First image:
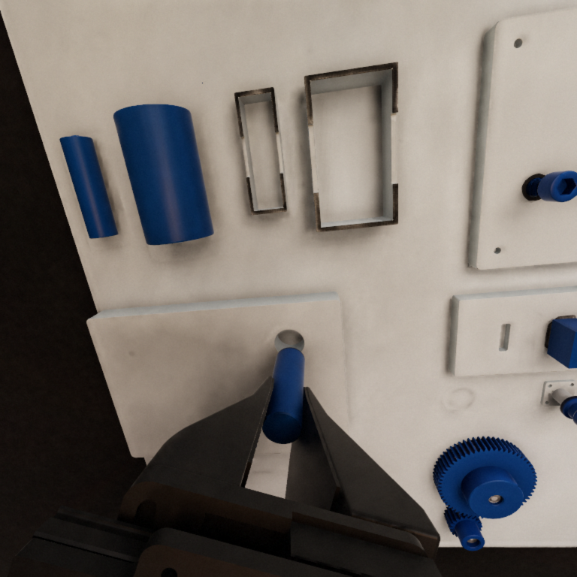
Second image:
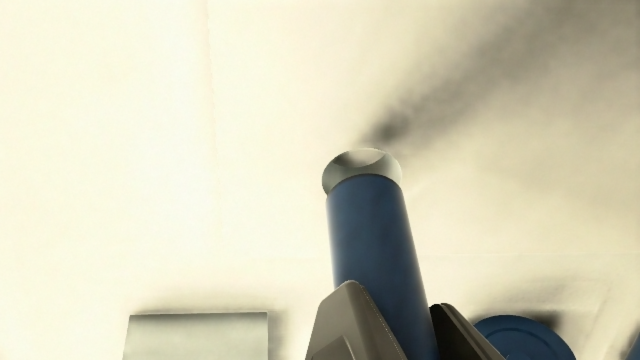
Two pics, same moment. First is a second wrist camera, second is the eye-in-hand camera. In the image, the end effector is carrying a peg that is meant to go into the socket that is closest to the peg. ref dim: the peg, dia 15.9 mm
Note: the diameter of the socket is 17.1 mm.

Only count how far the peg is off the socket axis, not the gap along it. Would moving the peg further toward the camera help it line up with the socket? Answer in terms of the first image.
Yes
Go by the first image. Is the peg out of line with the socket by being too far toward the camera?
No
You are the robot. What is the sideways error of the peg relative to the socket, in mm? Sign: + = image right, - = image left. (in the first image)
+1.8 mm
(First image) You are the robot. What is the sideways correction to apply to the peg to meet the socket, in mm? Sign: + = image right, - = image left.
-1.8 mm
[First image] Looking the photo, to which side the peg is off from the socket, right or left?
Right
